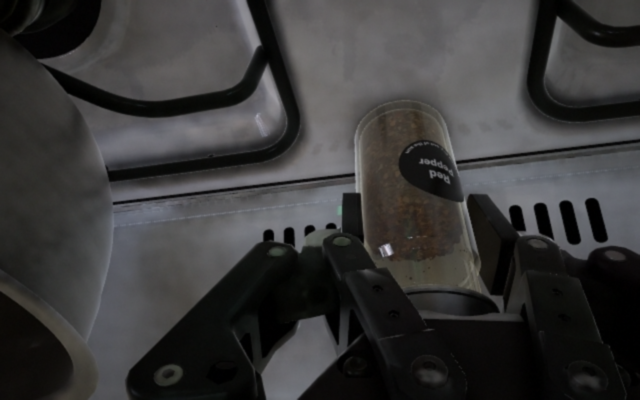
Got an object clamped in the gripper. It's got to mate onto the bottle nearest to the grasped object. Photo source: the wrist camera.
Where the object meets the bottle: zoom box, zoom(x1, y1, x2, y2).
zoom(330, 180, 550, 400)
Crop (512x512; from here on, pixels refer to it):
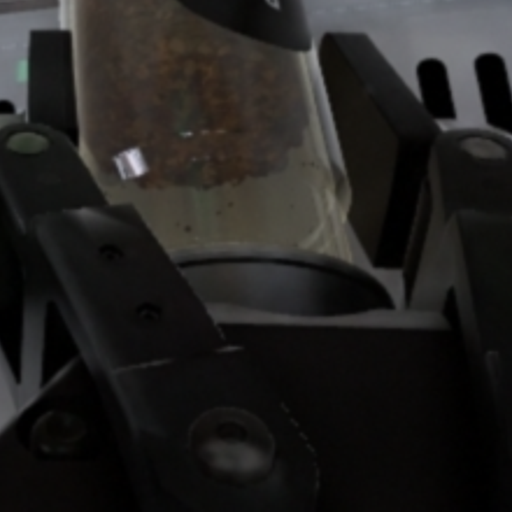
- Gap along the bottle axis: 3.5 mm
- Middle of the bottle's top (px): (218, 307)
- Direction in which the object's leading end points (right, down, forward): [0.04, -0.75, 0.66]
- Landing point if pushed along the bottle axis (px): (218, 301)
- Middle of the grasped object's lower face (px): (221, 324)
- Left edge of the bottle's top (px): (83, 318)

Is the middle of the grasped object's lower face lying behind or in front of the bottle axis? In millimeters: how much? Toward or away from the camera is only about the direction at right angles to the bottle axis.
1.8 mm in front

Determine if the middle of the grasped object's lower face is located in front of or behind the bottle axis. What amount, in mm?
1.8 mm in front

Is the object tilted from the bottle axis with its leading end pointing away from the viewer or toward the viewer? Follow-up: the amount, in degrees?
0°
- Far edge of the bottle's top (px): (226, 365)
